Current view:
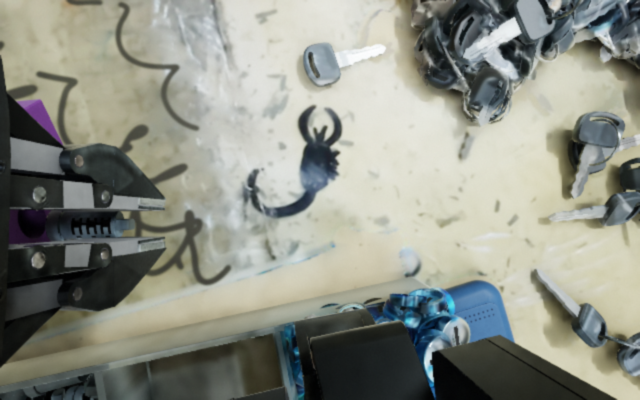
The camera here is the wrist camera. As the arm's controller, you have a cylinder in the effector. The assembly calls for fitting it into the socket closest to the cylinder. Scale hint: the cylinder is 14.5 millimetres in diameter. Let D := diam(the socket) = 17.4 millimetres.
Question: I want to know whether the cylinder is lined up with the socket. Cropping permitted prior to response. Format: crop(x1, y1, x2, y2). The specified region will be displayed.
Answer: crop(0, 130, 190, 320)
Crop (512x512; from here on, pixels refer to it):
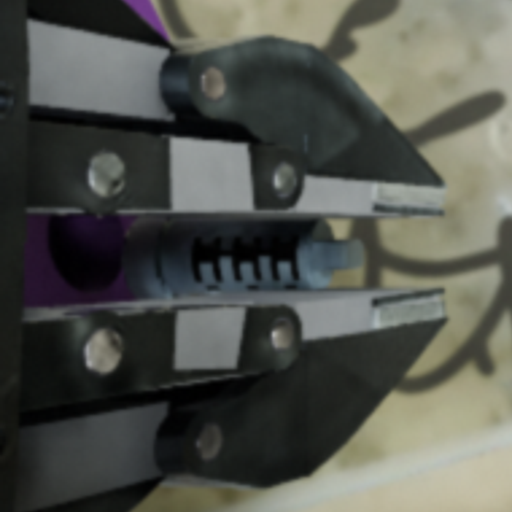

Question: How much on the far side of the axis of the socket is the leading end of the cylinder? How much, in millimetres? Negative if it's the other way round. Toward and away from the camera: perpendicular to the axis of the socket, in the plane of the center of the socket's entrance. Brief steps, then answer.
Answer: Leading end at [147, 257], socket at [88, 240]
Gap along the axis ≈ 11.3 mm
Pushed straight in, it lands at [72, 265]
Its miss has a component of 19.1 px toward the camera
Scale that way ≈ 4.52 px/mm
Offset = 19.1 / 4.52 = 4.2 mm
Final answer: -4.2

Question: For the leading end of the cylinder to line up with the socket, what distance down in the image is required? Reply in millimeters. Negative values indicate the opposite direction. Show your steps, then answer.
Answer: Leading end at [147, 257], socket at [88, 240]
Gap along the axis ≈ 11.3 mm
Pushed straight in, it lands at [72, 265]
Its miss has a component of 23.4 px down in the image
Scale that way ≈ 6.19 px/mm
Offset = 23.4 / 6.19 = 3.8 mm
Final answer: -3.8

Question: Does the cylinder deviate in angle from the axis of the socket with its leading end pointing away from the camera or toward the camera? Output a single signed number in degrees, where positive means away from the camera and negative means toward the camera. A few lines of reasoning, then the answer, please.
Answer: If it were straight, the cylinder would be seen about 58° from end-on
It's seen about 63° from end-on
Its rear end leans 63 - 58 = 5° away from the camera, so its leading end points toward the camera
Final answer: -5
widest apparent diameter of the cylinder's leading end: 91 px
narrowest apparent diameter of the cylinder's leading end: 51 px
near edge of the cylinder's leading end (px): [120, 261]
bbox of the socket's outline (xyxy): [47, 188, 125, 293]
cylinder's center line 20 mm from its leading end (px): [283, 255]
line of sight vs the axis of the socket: 56°
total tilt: 9°
